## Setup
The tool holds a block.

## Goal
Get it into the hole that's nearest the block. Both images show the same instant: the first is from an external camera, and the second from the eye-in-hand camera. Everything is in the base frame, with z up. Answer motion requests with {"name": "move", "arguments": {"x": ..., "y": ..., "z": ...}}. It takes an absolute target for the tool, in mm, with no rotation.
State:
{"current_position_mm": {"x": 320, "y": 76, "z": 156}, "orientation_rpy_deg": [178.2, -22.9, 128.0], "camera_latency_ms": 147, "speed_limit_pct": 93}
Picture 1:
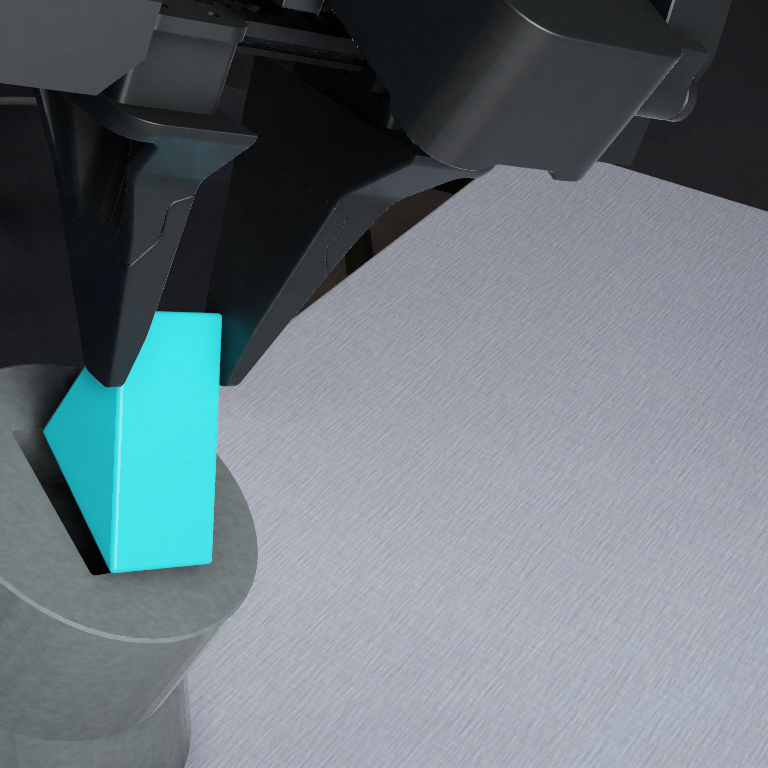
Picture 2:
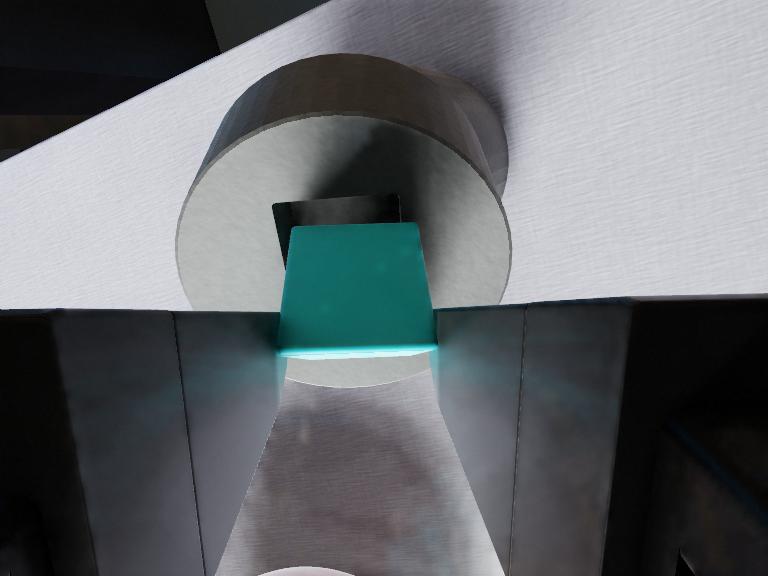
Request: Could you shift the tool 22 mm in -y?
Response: {"name": "move", "arguments": {"x": 320, "y": 54, "z": 156}}
